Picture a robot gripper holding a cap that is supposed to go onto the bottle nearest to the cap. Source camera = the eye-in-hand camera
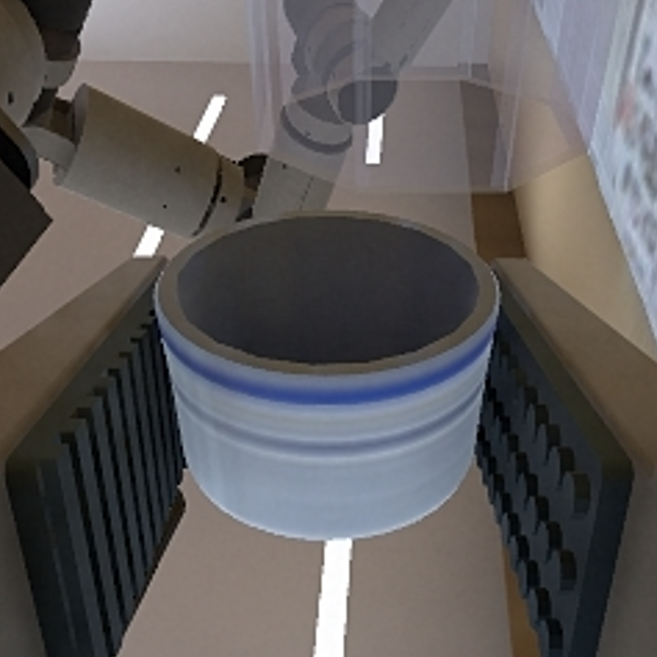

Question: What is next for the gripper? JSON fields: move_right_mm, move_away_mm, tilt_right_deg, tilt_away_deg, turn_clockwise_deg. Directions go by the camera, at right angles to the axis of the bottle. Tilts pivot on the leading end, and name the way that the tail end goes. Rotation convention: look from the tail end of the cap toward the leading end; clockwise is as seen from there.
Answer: {"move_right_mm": 8.2, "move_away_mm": -1.4, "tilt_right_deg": 1, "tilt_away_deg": 1, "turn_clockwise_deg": 0}
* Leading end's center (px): (327, 280)
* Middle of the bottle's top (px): (421, 126)
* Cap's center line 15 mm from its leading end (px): (329, 405)
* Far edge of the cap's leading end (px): (334, 208)
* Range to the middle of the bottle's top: 7.7 cm
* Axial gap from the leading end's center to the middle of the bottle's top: 15 mm
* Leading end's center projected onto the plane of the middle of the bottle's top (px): (323, 119)
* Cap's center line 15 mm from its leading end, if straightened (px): (331, 404)
